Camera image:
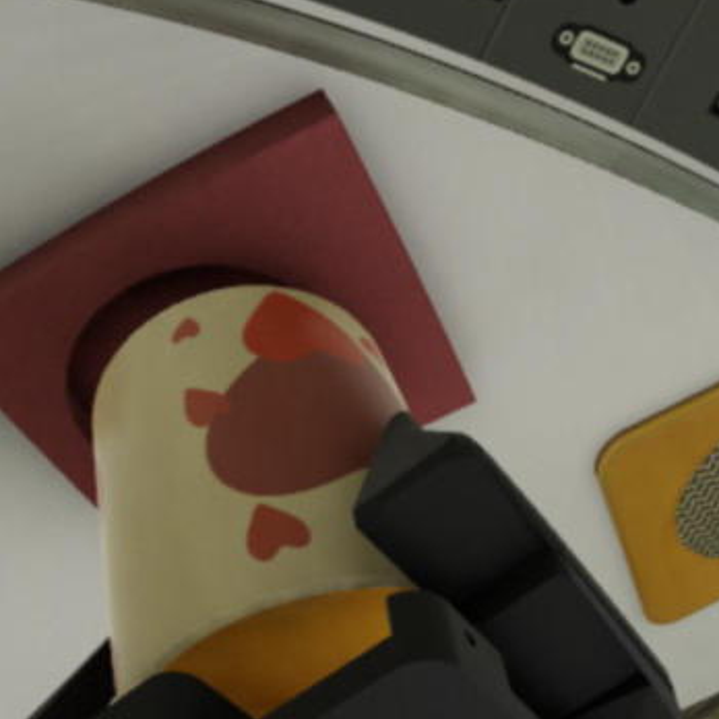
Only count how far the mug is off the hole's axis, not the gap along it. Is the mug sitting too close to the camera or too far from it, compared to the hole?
Too close
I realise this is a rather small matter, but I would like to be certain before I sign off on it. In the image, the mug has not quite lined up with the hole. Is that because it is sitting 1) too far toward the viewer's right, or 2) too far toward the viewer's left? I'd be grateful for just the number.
1
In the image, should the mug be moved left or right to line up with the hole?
Left
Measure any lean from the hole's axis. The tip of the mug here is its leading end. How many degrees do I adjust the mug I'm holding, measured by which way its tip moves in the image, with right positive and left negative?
1.7°
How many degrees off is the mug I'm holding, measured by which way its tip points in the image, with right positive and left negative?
-1.7°
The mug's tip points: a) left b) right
a
